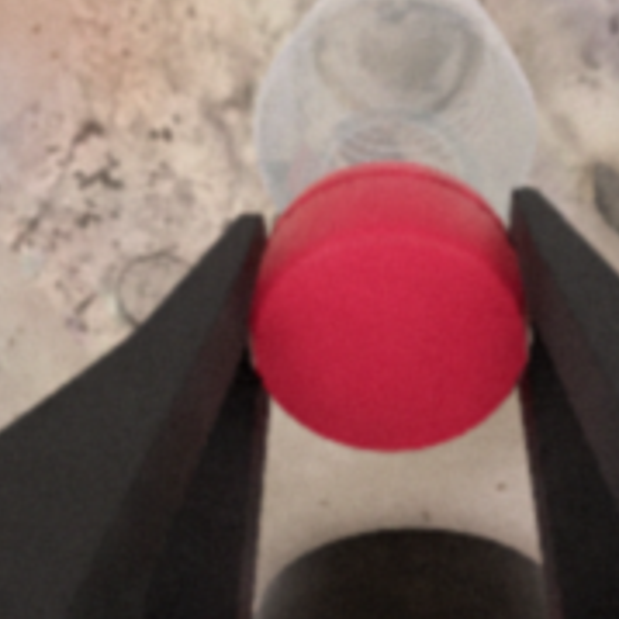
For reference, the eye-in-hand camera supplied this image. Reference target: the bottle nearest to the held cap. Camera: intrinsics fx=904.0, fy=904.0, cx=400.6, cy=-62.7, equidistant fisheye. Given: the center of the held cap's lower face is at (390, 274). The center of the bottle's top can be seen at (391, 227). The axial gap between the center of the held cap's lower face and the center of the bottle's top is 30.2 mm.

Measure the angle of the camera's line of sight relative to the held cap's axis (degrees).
29 degrees
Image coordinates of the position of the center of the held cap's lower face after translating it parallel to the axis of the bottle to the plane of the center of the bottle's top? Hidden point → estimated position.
(392, 197)
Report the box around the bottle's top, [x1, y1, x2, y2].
[313, 154, 469, 297]
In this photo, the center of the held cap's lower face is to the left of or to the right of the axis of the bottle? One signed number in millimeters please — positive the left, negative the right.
-0.1
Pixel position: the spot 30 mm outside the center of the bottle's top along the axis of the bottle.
(388, 310)
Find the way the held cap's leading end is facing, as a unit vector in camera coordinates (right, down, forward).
[-0.01, -0.13, 0.99]
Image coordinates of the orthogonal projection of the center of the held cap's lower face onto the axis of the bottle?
(388, 311)
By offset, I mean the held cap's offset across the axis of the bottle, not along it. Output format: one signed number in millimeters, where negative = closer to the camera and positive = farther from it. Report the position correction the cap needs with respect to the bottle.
5.3
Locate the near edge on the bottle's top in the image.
(394, 153)
